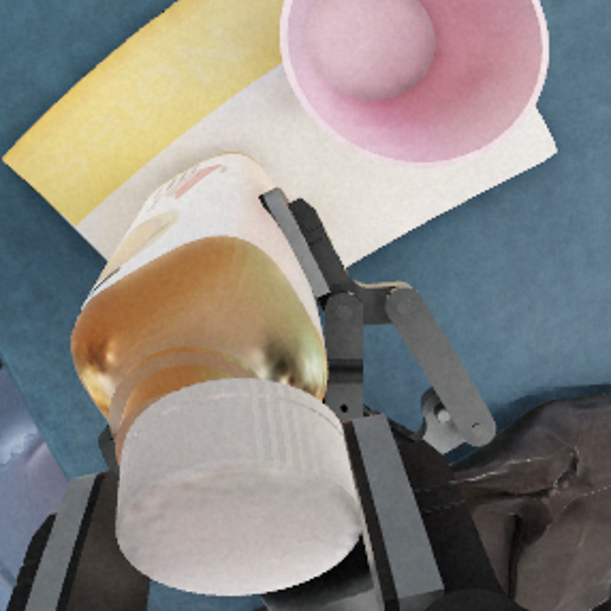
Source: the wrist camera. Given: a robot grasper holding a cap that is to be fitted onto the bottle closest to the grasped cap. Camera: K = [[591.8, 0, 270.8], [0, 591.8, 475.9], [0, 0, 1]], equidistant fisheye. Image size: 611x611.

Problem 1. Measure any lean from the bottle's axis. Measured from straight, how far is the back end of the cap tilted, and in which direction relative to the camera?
11°, away from the camera

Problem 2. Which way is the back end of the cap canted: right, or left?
It's canted right.

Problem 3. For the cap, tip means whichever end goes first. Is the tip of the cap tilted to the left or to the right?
The tip is tilted to the left.

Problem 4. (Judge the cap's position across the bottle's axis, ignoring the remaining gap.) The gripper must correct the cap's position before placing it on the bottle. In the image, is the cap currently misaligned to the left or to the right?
To the right

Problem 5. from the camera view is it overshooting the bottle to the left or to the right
to the right

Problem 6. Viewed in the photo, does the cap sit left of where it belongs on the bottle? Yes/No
No

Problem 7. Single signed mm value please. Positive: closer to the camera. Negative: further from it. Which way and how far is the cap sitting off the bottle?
15
